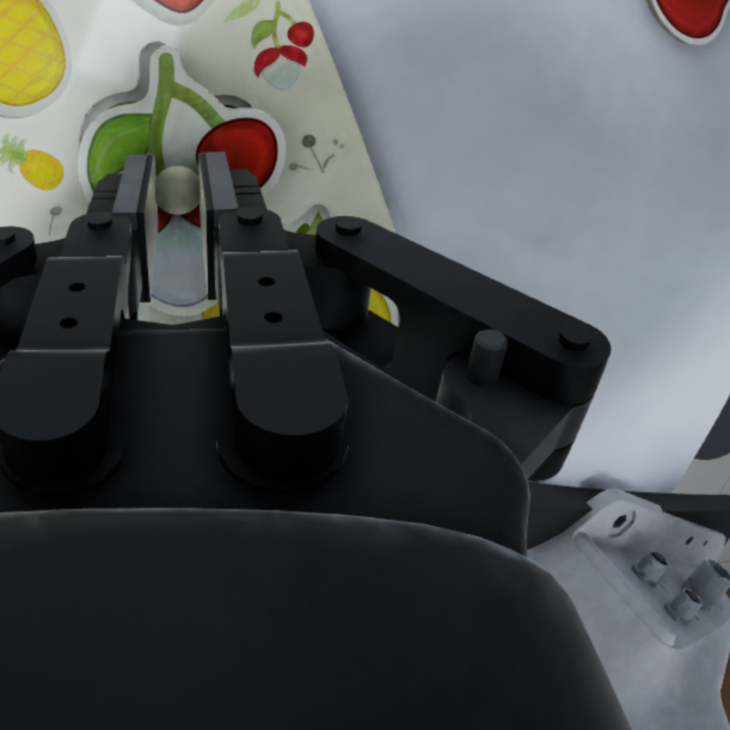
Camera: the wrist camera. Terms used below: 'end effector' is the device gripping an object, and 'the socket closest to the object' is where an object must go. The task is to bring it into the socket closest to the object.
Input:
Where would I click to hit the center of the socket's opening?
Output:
[162, 169]

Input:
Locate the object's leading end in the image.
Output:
[173, 188]

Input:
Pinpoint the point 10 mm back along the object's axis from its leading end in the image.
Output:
[172, 199]

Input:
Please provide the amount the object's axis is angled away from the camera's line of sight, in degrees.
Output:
18°

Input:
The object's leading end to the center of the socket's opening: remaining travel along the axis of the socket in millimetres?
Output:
Unclear from nearly end-on: probably 13 to 33 mm. A side view would help.

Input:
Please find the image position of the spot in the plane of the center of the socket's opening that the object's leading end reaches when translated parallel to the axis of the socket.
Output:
[174, 171]

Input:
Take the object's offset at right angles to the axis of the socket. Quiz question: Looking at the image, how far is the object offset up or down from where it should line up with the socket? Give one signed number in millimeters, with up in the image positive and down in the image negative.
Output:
-0.8 mm

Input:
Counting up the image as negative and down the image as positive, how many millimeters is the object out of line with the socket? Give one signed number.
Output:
+0.8 mm

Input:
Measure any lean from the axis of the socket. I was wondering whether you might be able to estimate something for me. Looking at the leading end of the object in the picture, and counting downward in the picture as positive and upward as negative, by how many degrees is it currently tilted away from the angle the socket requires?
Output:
-6°

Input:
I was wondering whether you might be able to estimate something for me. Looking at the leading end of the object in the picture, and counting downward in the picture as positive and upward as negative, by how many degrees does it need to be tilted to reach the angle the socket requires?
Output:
+6°

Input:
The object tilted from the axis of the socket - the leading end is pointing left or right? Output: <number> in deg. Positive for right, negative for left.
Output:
0

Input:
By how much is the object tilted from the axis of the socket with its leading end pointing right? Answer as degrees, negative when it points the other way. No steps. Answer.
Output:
0

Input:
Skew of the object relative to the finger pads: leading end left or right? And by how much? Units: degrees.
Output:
0°
